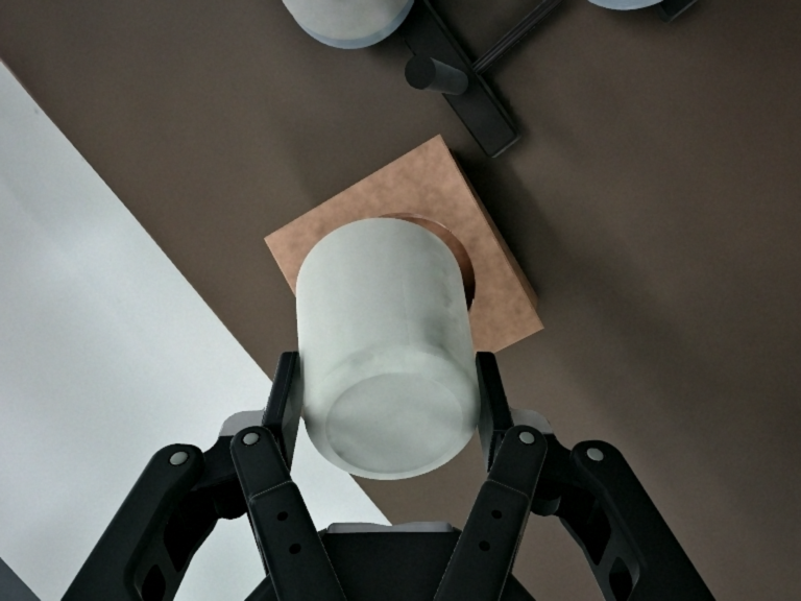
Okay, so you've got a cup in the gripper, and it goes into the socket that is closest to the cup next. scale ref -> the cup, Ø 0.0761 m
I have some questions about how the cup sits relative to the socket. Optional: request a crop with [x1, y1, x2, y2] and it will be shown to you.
[180, 100, 580, 500]
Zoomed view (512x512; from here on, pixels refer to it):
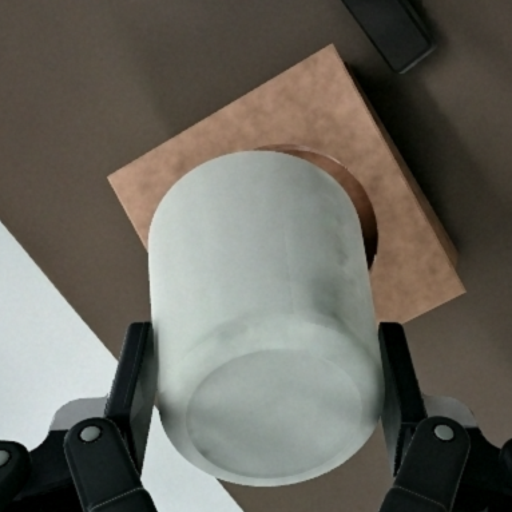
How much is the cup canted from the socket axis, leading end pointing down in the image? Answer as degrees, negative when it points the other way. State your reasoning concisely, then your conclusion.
Leading end at (256, 250)
50 mm back along its center line: (265, 336)
If it were straight, that would be at (224, 262)
The difference has a component of 76.2 px down in the image
At about 3.46 px/mm, that's 76.2 / 3.46 = 22.0 mm
Its back end leans asin(22.0 / 50) = 26° that way, so its leading end points up in the image
Answer: -26
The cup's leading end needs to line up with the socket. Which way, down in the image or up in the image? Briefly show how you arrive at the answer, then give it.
Leading end at (256, 250), socket at (282, 238)
Gap along the axis ≈ 44.2 mm
Pushed straight in, it lands at (274, 242)
Its miss has a component of 3.6 px down in the image
Scale that way ≈ 2.35 px/mm
Offset = 3.6 / 2.35 = 1.5 mm
Answer: up
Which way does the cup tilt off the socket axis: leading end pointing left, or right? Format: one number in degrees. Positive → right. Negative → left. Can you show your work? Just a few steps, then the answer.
Leading end at (256, 250)
50 mm back along its center line: (265, 336)
If it were straight, that would be at (224, 262)
The difference has a component of 36.6 px right
At about 3.43 px/mm, that's 36.6 / 3.43 = 10.7 mm
Its back end leans asin(10.7 / 50) = 12° that way, so its leading end points left
Answer: -12
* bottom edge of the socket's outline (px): (282, 331)
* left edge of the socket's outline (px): (191, 238)
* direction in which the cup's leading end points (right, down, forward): [-0.09, -0.51, 0.85]
